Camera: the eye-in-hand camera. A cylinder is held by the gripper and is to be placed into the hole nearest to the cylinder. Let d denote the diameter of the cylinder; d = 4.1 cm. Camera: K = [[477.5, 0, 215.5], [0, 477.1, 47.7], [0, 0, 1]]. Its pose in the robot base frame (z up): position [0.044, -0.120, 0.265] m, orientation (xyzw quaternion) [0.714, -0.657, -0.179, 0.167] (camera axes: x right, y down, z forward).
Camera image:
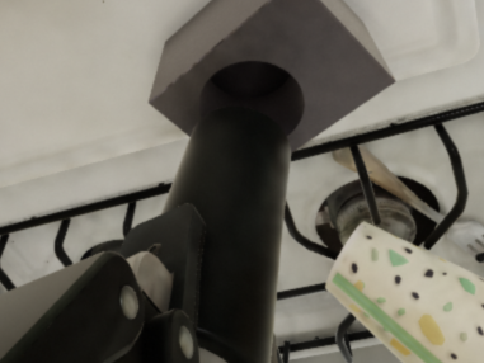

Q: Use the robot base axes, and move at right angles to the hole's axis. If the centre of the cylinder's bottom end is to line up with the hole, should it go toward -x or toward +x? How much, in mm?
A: +x, 10.9 mm
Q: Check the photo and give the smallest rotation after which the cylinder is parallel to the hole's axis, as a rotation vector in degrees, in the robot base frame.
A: [9, -4, 0]
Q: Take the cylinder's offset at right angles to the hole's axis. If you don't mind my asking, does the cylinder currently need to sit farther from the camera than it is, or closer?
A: closer
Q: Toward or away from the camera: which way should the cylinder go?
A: Toward the camera
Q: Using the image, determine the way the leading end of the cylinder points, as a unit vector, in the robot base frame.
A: [-0.06, -0.16, -0.98]
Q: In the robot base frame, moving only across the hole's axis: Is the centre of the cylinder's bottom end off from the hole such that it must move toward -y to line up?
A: yes
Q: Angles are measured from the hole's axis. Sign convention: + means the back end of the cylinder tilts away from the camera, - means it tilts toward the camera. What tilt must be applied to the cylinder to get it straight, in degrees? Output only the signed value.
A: +4.7
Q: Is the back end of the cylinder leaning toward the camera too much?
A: Yes
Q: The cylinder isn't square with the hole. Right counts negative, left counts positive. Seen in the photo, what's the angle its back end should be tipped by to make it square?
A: -8.8°
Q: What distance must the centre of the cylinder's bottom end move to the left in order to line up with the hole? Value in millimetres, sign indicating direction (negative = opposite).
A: -5.2
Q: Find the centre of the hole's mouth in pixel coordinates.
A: (251, 106)
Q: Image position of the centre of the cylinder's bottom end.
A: (239, 149)
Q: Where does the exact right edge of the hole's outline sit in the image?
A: (304, 105)
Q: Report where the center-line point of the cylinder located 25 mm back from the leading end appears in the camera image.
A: (229, 190)
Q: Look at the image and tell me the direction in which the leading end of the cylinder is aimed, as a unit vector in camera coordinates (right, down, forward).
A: [0.19, -0.40, 0.90]
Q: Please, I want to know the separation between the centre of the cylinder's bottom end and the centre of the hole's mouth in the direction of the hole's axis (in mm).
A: 15.0 mm
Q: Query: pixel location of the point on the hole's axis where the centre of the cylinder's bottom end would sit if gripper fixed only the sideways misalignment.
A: (252, 128)
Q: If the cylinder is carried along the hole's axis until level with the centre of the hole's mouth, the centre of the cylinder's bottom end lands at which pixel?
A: (239, 126)
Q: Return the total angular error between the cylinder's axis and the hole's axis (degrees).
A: 10.0°
